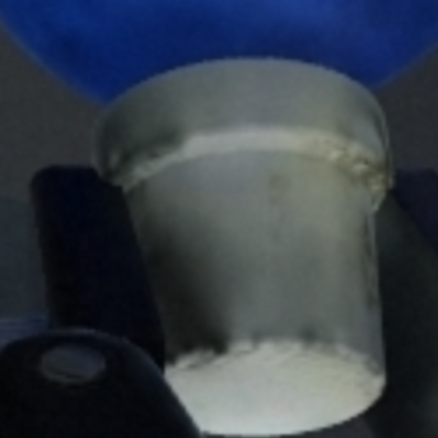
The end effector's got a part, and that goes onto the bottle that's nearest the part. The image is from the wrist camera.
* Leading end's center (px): (234, 132)
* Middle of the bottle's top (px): (238, 95)
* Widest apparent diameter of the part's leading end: 295 px
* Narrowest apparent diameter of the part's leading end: 145 px
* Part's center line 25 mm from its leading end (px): (263, 396)
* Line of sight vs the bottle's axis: 60°
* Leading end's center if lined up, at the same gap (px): (237, 131)
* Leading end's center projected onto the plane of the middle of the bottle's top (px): (235, 96)
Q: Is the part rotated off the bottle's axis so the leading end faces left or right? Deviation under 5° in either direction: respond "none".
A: Left
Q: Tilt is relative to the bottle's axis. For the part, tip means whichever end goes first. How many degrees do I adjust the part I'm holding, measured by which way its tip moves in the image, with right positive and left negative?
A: 7°
